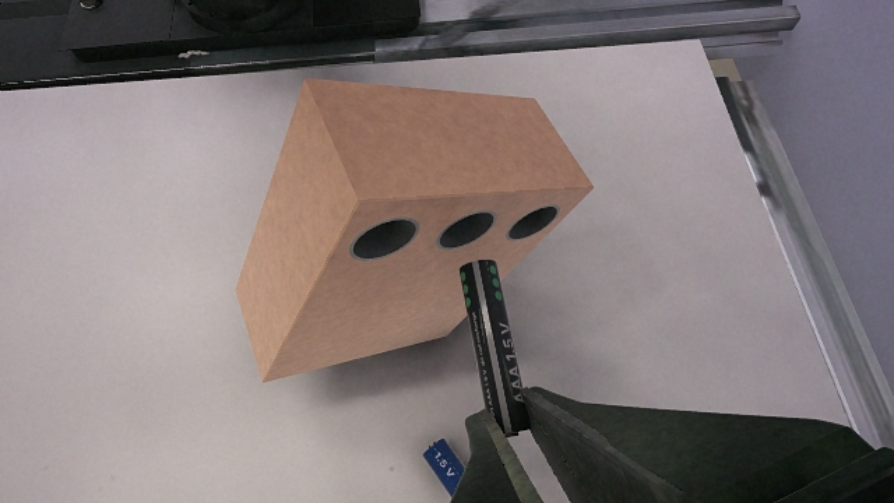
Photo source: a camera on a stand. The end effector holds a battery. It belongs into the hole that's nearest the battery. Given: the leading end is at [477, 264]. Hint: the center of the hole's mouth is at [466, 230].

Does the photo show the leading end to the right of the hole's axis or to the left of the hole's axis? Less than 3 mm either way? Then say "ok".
ok
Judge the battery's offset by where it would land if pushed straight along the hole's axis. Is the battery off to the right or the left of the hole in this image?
The left
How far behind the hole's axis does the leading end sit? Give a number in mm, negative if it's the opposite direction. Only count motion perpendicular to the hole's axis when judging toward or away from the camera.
2.4
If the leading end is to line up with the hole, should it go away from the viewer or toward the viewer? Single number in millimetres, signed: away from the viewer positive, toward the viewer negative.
-2.4
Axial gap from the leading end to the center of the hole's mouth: 9.2 mm
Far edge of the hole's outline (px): [472, 241]
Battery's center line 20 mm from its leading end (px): [492, 337]
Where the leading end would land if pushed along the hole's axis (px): [463, 236]
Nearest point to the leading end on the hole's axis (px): [481, 258]
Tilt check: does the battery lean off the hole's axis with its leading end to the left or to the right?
Right
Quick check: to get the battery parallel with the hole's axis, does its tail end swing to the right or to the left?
Right
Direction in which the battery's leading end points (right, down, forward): [-0.17, -0.93, 0.32]
